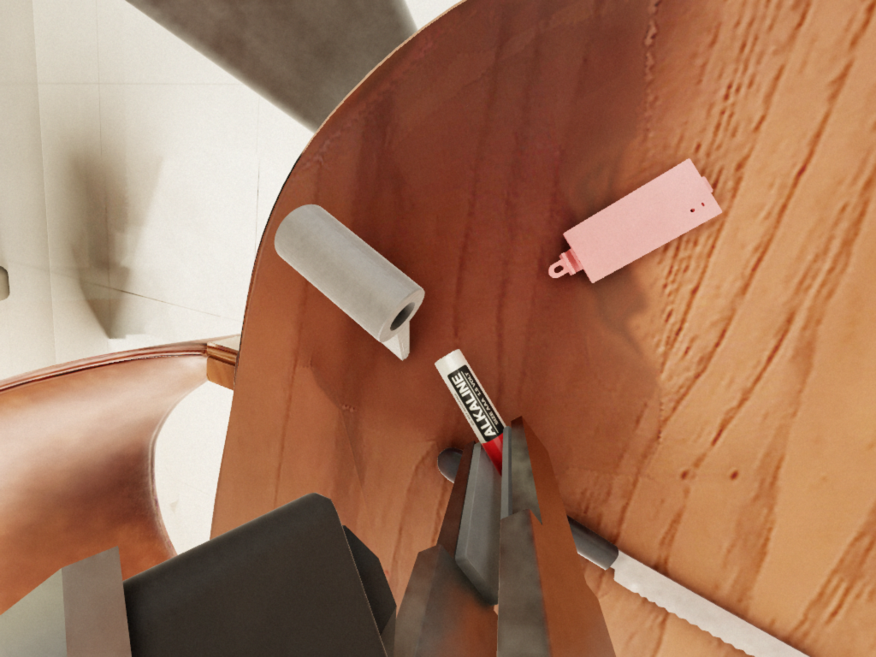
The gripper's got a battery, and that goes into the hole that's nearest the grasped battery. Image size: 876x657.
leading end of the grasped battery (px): x=446, y=355
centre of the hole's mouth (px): x=402, y=316
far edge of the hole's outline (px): x=406, y=319
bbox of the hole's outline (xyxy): [390, 301, 415, 330]
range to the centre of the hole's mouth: 10.9 cm
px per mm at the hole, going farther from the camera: 0.7
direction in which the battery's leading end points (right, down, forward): [-0.51, -0.85, 0.15]
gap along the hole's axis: 20.5 mm
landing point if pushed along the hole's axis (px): x=403, y=319

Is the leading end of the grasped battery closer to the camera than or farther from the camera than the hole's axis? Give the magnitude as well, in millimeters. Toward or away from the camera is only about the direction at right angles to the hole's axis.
farther, 2.9 mm

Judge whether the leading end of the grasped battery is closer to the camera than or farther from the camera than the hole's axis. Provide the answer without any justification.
farther

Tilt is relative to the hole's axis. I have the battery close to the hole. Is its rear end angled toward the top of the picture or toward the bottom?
Bottom

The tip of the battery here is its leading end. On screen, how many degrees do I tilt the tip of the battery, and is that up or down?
19.3°, down
